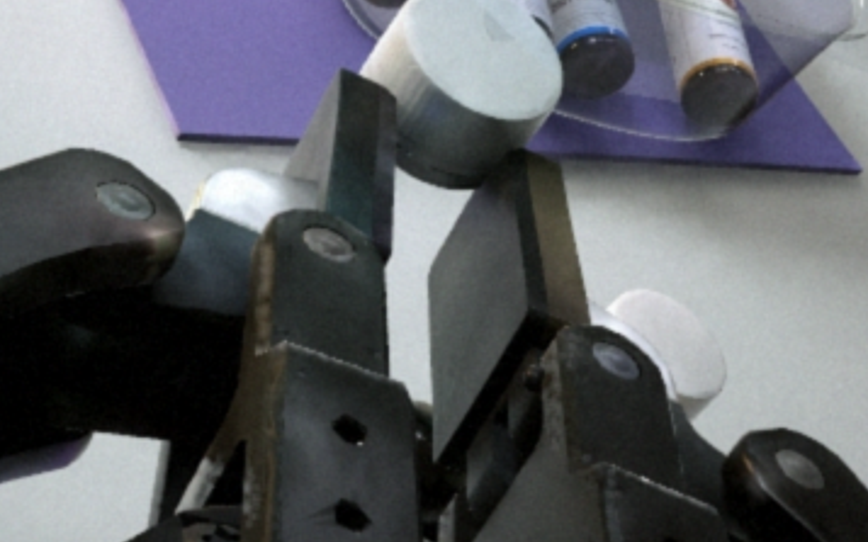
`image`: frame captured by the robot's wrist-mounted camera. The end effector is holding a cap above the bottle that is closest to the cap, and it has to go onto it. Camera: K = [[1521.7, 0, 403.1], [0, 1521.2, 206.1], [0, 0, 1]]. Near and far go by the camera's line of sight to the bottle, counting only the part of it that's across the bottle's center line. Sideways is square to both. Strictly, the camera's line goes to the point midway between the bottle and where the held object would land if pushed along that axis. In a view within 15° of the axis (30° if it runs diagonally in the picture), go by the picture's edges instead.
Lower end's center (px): (434, 119)
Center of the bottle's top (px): (428, 449)
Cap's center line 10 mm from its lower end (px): (470, 67)
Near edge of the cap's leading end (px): (392, 165)
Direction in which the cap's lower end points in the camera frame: [-0.42, 0.56, 0.72]
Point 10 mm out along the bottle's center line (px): (465, 406)
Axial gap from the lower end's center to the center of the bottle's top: 39 mm
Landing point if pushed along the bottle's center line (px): (296, 312)
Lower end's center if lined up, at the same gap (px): (586, 268)

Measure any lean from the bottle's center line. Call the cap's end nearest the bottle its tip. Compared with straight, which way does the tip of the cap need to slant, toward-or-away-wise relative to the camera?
Toward the camera

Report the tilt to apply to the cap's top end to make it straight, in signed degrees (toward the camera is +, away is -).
-9°

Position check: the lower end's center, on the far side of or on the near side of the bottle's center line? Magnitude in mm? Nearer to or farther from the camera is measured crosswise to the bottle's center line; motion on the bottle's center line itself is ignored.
5 mm to the far side

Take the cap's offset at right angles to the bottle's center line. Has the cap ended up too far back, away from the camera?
Yes
